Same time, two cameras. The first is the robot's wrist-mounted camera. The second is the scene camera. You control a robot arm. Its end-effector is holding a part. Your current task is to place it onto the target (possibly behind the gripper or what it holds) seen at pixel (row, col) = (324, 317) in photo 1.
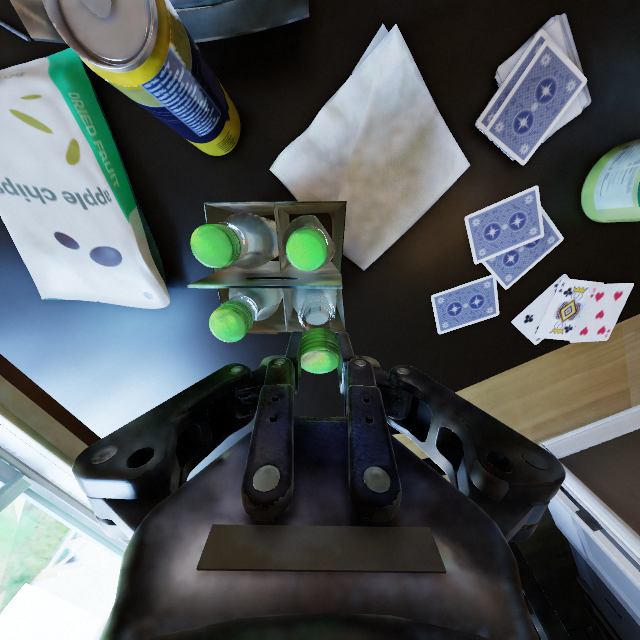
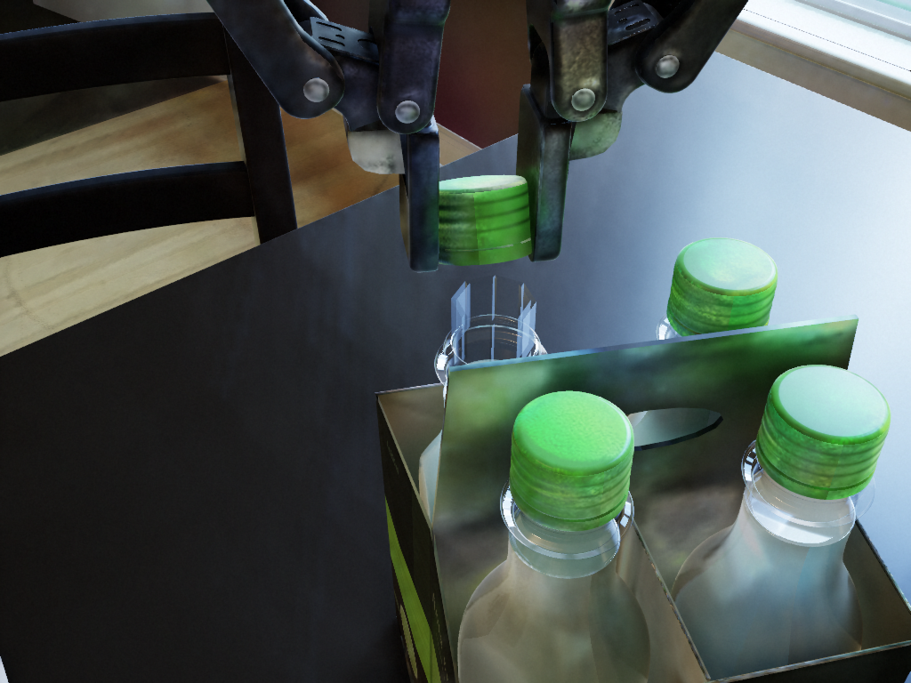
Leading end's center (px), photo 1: (318, 340)
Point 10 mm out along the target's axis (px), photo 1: (317, 330)
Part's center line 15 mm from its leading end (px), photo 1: (319, 359)
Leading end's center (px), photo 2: (481, 254)
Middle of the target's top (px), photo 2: (493, 299)
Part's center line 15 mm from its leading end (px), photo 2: (476, 193)
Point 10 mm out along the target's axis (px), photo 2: (494, 266)
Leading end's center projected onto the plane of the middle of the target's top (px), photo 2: (481, 280)
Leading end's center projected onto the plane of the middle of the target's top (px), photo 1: (318, 335)
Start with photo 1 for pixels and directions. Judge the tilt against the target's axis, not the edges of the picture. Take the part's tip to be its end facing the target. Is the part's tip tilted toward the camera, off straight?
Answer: Yes.
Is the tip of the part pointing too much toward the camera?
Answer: Yes
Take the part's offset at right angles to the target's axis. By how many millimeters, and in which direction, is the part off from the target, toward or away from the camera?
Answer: 8 mm away from the camera
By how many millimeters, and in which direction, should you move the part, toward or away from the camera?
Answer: 8 mm toward the camera
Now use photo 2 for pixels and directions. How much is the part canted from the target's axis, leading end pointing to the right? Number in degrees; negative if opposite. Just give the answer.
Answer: 6
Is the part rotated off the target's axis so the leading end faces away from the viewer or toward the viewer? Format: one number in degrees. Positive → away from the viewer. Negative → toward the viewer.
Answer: -24
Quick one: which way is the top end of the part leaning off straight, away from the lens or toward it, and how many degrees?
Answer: Away from the lens, 24°
